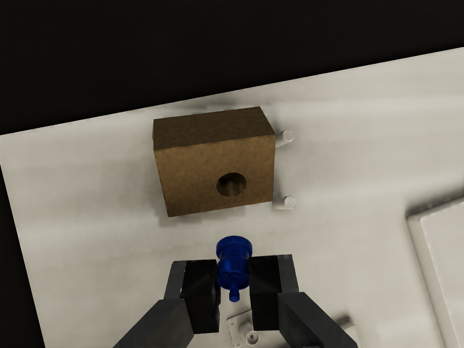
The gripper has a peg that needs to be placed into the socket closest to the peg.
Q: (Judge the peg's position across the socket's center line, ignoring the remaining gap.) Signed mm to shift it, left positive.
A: -6 mm
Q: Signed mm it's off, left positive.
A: 6 mm
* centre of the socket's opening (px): [231, 184]
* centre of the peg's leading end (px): [234, 246]
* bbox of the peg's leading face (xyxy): [216, 234, 252, 257]
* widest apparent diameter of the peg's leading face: 36 px
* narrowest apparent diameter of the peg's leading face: 23 px
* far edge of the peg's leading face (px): [237, 257]
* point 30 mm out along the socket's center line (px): [245, 232]
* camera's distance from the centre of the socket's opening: 15.3 cm
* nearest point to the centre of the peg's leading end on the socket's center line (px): [248, 243]
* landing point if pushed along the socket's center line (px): [219, 187]
